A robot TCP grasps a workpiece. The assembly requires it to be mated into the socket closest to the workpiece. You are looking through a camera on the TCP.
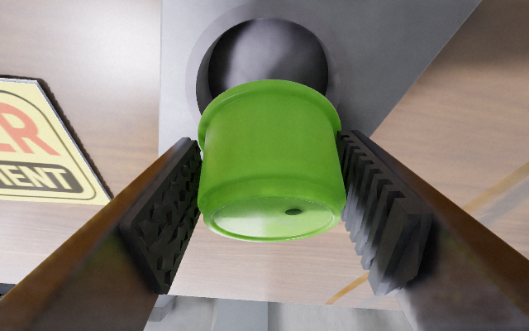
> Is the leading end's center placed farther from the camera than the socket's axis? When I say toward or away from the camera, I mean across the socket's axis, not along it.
Yes

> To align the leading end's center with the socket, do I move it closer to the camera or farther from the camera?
Closer

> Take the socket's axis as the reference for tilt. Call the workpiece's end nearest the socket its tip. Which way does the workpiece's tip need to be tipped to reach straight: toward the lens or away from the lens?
Away from the lens, by 15°.

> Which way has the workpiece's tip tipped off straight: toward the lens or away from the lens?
Toward the lens, by 15°.

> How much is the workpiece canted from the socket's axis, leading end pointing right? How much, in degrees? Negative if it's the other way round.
-2
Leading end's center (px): (269, 141)
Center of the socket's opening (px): (267, 104)
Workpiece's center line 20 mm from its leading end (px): (270, 189)
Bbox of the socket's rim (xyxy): [196, 17, 340, 159]
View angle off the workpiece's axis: 48 degrees
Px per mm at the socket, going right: 2.7
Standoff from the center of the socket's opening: 10.2 mm
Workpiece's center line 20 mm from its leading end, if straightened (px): (268, 178)
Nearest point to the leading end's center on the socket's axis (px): (267, 117)
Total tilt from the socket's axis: 15 degrees
